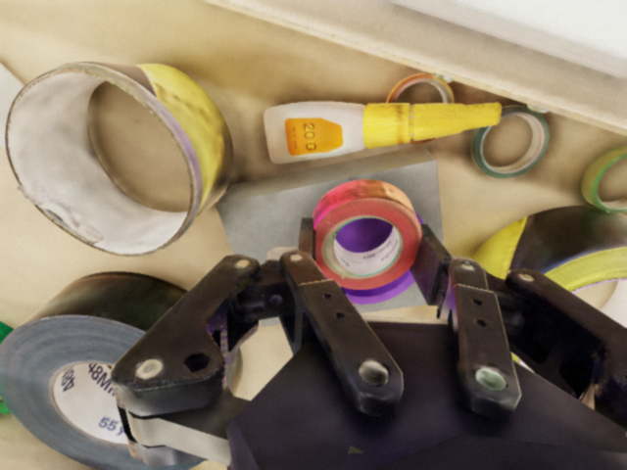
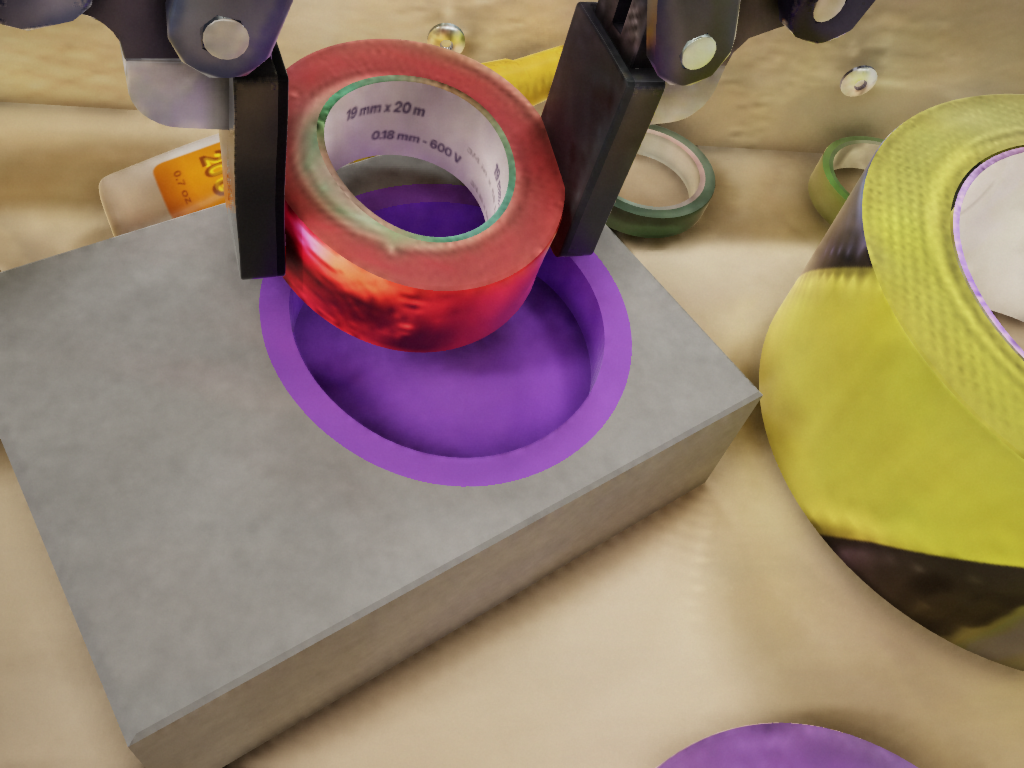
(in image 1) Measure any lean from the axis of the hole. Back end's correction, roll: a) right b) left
b
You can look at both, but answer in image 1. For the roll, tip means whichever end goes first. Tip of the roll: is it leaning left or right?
Left.
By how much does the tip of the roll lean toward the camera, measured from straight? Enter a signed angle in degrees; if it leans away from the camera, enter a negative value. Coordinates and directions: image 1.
9°
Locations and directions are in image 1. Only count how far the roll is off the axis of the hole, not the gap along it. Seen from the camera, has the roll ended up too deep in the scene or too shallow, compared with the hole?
Too shallow
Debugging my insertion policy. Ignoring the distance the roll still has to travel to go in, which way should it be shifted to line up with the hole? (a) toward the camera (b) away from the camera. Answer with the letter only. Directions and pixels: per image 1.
b
